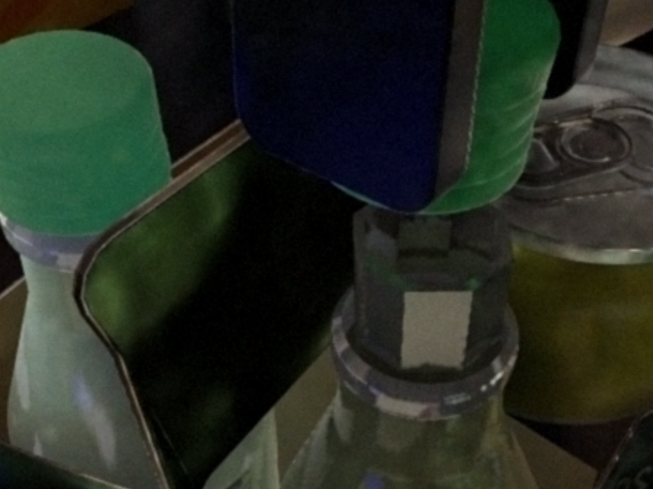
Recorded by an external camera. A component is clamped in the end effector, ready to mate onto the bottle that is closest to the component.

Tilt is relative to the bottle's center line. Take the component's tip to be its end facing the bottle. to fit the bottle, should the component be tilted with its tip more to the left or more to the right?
right
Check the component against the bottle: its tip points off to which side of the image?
Left
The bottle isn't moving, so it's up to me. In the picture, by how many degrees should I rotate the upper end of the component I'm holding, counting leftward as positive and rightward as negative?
7.5°
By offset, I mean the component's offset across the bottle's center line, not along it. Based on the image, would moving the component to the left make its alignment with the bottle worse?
Yes
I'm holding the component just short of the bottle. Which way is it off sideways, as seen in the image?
Left.
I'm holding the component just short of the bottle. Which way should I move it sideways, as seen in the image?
Right.
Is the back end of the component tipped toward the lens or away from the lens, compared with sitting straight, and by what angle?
Away from the lens, 2.1°
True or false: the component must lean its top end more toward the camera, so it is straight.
True
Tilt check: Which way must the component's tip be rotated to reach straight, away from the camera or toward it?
The tip must be rotated 2.1° away from the camera.
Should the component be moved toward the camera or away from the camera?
away from the camera
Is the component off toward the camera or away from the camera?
toward the camera
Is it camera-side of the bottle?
Yes.
